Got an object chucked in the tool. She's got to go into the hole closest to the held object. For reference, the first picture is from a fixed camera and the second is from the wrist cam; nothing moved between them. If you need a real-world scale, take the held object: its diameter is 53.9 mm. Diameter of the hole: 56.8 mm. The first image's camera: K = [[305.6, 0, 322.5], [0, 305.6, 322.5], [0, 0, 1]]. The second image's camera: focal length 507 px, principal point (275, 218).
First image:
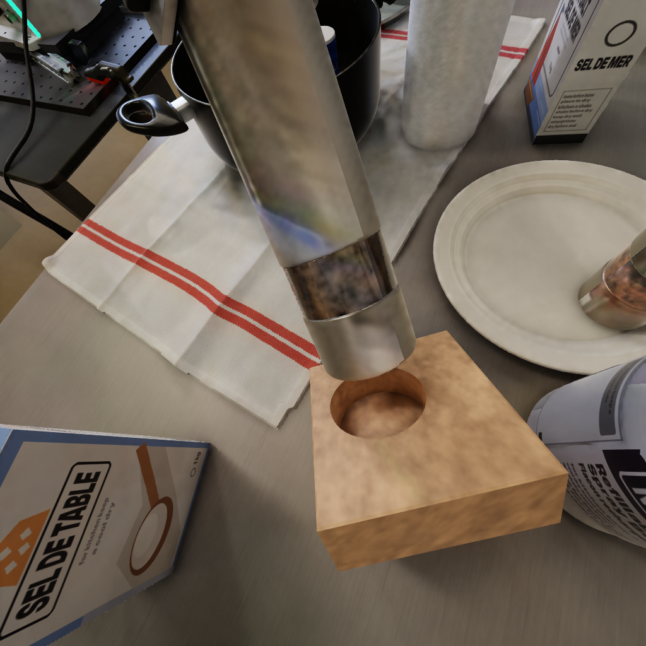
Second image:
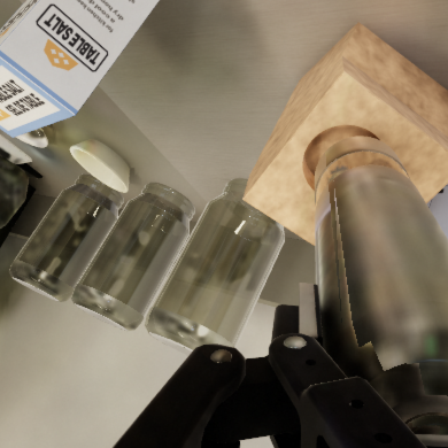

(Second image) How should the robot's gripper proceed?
Tilt the object's tail end 3 deg left and 10 deg away from the camera, pivoting on its leading end. Move the object 7.6 mm left and 3.2 mm away from the camera. Then push it straight in.
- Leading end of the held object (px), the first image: (369, 353)
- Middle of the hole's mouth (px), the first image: (376, 398)
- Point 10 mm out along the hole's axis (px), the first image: (372, 386)
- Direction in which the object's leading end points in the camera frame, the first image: [0.36, 0.87, 0.33]
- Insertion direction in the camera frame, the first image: [0.28, 0.84, 0.47]
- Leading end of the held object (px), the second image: (358, 178)
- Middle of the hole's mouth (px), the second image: (345, 165)
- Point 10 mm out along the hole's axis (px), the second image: (345, 171)
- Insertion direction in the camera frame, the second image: [0.09, -0.52, 0.85]
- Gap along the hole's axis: 27.3 mm
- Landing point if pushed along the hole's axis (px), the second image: (356, 159)
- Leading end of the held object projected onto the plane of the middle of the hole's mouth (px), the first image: (378, 388)

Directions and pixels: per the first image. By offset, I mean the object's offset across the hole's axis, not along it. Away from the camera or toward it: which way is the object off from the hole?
away

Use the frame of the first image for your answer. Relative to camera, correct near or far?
Near

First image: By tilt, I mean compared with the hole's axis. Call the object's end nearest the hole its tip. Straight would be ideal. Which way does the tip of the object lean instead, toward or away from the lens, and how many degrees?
Toward the lens, 9°
